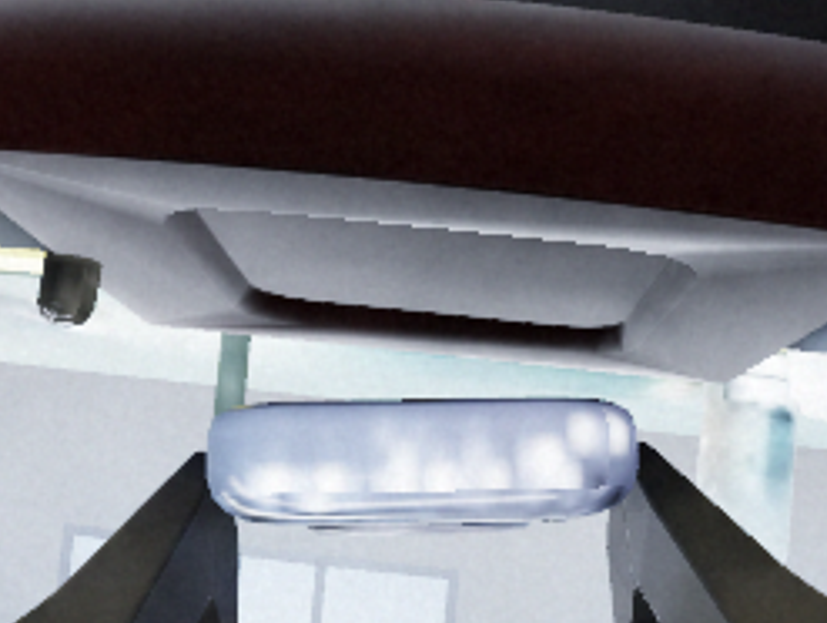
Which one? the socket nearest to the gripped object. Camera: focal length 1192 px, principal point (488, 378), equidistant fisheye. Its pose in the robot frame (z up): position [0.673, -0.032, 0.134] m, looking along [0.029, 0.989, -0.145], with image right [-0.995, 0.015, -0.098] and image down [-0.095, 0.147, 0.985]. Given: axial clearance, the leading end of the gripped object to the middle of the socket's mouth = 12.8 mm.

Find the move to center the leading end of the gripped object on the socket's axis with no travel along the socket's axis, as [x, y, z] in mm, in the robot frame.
[-0.1, -0.4, 0.0]
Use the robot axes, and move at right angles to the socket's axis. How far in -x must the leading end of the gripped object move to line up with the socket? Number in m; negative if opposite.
0.000
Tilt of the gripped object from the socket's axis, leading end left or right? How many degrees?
7.2 deg left
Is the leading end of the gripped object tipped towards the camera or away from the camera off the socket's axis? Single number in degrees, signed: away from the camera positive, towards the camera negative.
-1.0
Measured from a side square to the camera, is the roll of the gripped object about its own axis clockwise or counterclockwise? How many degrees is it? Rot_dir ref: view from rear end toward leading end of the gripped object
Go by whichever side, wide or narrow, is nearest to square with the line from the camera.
1.7 deg clockwise
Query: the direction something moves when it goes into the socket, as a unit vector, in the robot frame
[0.00, 0.00, -1.00]
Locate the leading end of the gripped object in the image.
(417, 419)
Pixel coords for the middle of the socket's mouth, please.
(431, 295)
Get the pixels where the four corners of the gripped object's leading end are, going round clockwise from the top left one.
(194, 400), (652, 392), (570, 432), (252, 438)
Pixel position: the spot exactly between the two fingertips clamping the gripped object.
(421, 493)
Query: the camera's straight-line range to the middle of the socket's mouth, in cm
12.2 cm
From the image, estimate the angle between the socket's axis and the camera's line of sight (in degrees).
78.0
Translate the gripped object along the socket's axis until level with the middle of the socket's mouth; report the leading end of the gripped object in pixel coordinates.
(430, 295)
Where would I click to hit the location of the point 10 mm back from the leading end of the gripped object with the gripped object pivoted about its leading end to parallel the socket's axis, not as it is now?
(407, 518)
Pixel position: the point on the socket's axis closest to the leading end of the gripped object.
(417, 419)
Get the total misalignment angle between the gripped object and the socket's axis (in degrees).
7.3
